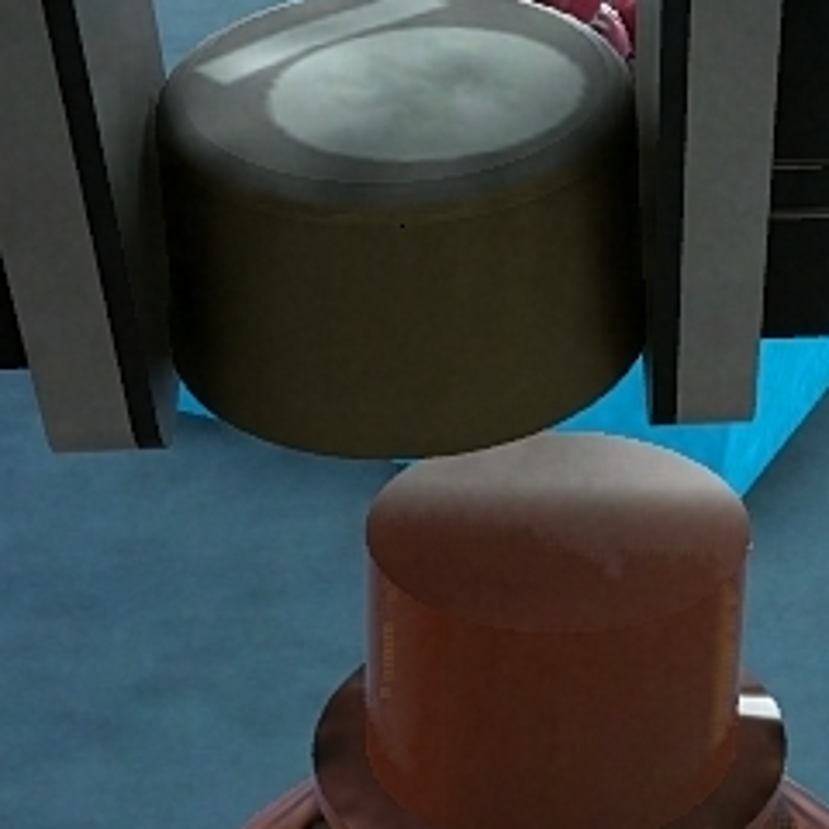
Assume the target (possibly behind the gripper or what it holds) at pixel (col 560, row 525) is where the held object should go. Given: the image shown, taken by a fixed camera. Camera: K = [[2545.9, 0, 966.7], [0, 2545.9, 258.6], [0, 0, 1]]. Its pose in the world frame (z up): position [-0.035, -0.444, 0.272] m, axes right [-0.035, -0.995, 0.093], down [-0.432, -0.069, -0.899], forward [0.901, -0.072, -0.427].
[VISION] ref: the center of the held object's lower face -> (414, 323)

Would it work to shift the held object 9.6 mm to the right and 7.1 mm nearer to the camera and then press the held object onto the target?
Not yet. Swing the held object's top 3° to the right and 6° further from the camera, pivoting on its leading end. Then make that move, and slide it straight on.
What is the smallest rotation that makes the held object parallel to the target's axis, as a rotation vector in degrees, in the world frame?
[3, 6, 0]
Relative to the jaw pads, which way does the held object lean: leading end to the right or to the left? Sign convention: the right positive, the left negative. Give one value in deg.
0
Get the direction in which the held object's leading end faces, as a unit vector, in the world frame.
[0.11, -0.04, -0.99]
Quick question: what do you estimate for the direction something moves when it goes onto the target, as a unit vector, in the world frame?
[0.00, 0.00, -1.00]
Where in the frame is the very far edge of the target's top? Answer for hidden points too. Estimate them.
(557, 429)
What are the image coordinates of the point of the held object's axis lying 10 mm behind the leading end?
(405, 191)
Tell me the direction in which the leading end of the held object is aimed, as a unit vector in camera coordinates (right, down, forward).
[-0.05, 0.85, 0.53]
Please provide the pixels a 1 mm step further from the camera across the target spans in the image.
8.1
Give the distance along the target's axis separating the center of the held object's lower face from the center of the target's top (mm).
11.1 mm
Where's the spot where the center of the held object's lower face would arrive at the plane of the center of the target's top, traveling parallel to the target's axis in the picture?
(414, 469)
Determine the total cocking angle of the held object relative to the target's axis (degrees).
7°
